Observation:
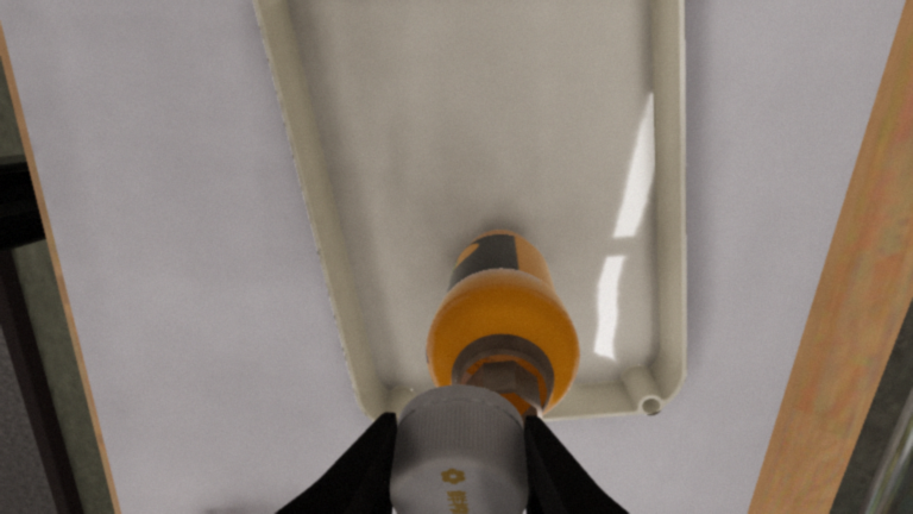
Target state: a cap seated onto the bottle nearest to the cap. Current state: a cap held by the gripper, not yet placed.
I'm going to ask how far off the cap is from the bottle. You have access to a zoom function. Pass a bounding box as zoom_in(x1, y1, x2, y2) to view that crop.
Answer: zoom_in(320, 164, 670, 514)
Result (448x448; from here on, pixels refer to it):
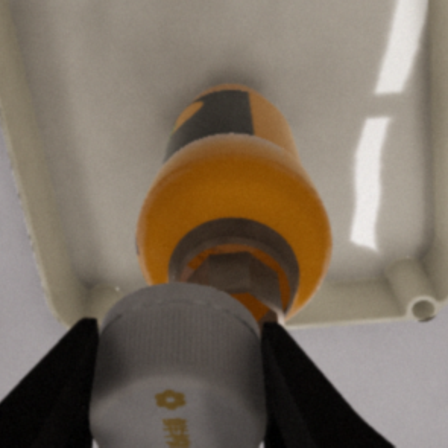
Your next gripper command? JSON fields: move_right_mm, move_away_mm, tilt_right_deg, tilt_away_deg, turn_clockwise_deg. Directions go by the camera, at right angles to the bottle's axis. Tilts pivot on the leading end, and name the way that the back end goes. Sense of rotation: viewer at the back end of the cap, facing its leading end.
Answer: {"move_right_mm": 11.7, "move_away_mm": 16.5, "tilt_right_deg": -3, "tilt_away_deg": -13, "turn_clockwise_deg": 0}
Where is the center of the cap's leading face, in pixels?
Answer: (179, 338)
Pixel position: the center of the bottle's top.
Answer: (234, 332)
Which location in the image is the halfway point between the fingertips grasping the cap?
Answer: (179, 346)
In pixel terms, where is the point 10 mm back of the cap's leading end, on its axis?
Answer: (178, 385)
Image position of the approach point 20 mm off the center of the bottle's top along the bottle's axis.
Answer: (235, 395)
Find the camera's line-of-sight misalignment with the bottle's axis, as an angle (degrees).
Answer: 38 deg
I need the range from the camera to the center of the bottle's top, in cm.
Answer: 15.1 cm
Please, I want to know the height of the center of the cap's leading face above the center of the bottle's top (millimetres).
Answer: 24.0 mm
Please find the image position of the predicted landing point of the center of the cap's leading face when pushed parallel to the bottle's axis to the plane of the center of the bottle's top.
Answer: (187, 269)
